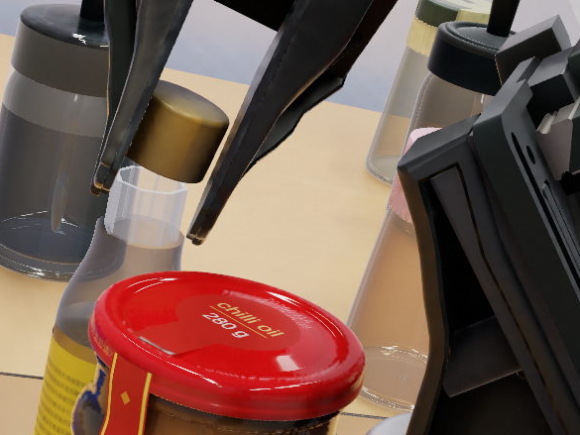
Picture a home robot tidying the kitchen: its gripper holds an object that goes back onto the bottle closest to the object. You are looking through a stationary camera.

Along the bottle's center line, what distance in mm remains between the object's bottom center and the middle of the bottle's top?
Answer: 4 mm

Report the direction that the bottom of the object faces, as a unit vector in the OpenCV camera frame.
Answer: [-0.43, 0.86, 0.27]

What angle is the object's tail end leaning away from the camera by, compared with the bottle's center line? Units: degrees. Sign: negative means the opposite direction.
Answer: 2

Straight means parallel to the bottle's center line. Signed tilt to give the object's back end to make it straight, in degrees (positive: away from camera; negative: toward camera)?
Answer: -2°

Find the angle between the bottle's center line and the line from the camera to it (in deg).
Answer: 71°

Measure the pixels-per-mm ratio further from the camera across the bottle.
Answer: 1.2

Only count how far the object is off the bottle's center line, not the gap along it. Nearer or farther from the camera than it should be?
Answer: farther

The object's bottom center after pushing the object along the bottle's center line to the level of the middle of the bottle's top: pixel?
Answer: [156, 172]

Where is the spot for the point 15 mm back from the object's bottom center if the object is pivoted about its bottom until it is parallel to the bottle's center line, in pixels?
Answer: [169, 109]

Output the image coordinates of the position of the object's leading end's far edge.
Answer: [161, 146]

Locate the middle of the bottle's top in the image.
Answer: [150, 179]

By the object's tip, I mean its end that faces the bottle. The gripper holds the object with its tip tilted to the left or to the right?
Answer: The tip is tilted to the left.

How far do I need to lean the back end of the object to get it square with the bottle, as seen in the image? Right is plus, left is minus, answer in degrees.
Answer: -13°

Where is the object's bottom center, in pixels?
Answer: [158, 160]

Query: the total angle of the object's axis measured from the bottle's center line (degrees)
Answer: 13°
